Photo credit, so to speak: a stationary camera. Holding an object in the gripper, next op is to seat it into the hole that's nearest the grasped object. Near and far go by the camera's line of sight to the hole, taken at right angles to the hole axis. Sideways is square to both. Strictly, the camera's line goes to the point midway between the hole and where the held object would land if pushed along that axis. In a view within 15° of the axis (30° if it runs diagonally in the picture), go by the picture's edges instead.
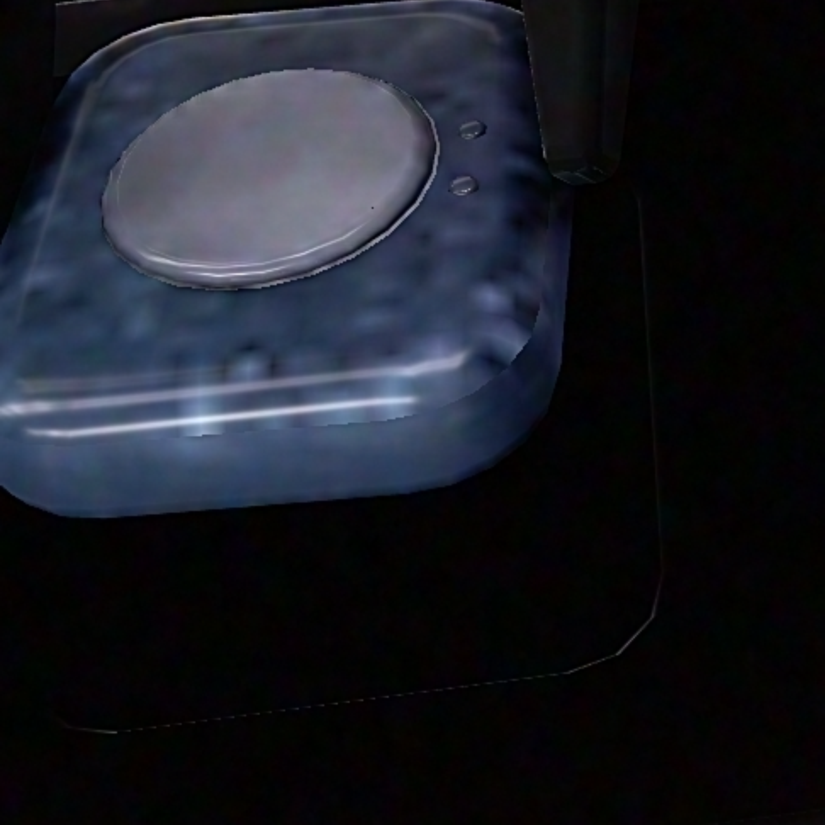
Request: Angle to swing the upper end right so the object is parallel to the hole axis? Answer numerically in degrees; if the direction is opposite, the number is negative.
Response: -3.5

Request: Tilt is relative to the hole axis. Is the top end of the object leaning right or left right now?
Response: Right

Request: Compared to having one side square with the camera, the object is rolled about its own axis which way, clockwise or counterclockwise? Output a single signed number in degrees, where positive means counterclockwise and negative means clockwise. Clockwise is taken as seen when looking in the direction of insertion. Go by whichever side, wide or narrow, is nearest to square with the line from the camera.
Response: -19.8

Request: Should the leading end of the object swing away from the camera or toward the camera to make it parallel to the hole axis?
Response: away

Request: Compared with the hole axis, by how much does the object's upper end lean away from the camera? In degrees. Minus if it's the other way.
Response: 8.0

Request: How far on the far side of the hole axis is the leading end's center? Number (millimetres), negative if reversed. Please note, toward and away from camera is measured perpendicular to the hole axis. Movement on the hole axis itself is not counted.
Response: 2.3
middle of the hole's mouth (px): (346, 392)
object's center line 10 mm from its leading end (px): (271, 177)
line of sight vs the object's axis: 49.8 degrees
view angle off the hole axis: 38.8 degrees
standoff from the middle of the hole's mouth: 10.5 mm
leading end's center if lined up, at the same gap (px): (309, 307)
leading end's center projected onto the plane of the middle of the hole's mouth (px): (343, 368)
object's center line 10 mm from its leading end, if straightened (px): (268, 192)
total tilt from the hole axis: 8.7 degrees
